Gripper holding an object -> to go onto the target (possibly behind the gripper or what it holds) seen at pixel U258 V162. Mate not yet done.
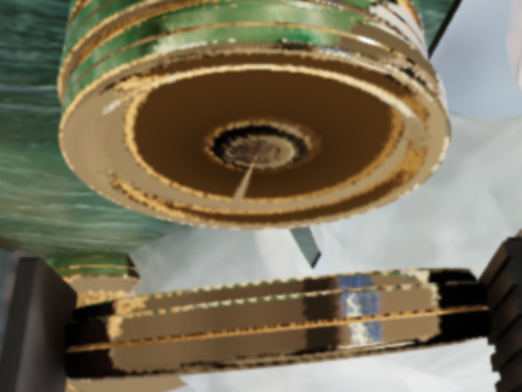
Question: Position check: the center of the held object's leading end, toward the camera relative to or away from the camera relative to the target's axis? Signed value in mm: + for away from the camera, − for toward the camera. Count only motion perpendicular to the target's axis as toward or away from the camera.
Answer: 7
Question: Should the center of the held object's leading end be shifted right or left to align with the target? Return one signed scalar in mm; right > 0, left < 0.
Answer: -3
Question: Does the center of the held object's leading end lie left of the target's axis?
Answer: no
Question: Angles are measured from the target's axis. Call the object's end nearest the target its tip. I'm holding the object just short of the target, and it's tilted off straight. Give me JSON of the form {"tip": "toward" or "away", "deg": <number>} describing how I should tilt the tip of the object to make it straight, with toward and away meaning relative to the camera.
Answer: {"tip": "away", "deg": 13.2}
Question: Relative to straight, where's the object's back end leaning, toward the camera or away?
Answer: It's leaning away from the camera.
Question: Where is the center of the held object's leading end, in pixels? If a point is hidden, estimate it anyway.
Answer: (276, 292)
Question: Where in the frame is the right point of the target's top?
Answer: (448, 159)
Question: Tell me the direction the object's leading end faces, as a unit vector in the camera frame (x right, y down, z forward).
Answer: [-0.10, -0.95, 0.31]
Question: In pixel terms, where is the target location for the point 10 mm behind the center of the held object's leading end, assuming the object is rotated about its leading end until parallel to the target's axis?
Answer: (277, 349)
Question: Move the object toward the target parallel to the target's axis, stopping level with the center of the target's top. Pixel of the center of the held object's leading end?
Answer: (274, 177)
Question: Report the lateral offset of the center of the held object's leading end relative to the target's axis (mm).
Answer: 7
